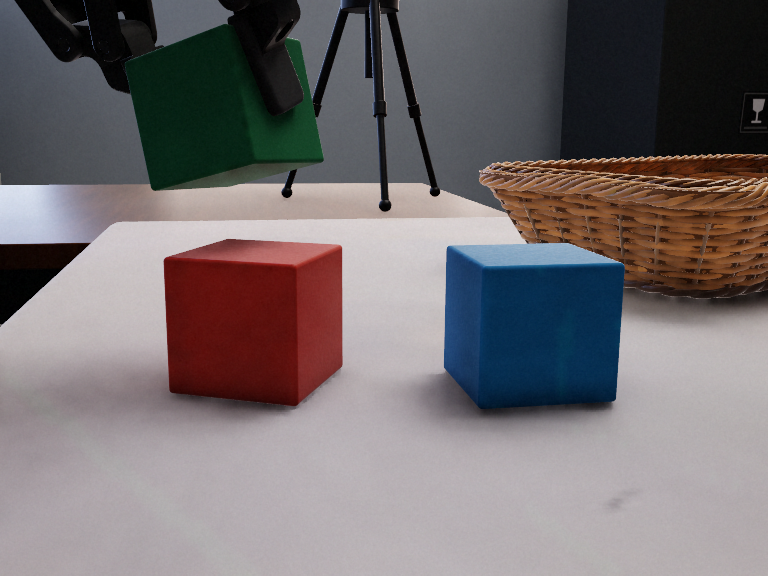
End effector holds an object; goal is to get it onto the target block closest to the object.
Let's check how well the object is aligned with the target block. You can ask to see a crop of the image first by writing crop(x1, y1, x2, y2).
crop(60, 0, 410, 350)
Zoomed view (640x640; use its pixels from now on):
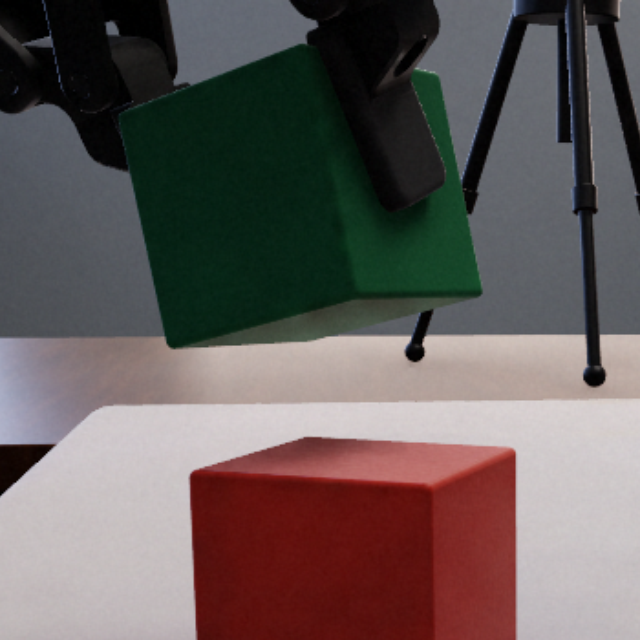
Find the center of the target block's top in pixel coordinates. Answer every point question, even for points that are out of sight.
(361, 457)
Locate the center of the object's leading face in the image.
(330, 322)
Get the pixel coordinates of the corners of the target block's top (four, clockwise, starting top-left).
(184, 470), (304, 434), (519, 446), (430, 485)
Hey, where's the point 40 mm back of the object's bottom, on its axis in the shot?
(291, 137)
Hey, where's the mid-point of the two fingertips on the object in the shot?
(320, 243)
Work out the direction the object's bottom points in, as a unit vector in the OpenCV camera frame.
[0.20, 0.98, 0.05]
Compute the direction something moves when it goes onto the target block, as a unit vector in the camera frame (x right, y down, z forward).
[-0.01, 0.98, 0.20]
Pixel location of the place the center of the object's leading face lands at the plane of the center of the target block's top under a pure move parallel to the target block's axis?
(333, 437)
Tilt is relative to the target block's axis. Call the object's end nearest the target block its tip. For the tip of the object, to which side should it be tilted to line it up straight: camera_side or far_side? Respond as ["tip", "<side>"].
["tip", "far_side"]
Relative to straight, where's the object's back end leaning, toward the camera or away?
It's leaning away from the camera.
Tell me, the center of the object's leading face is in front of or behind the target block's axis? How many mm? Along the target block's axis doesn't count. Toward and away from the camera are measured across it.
Can't tell exactly from this view: probably between 21.0 mm behind and 32.0 mm behind. I'd look again from closer, or from another side.
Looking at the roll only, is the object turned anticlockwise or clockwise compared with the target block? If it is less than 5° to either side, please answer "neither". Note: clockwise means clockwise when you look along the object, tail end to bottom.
Clockwise
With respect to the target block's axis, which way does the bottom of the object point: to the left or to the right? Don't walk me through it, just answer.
Right
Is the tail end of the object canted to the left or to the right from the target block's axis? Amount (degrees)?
Left, 10°
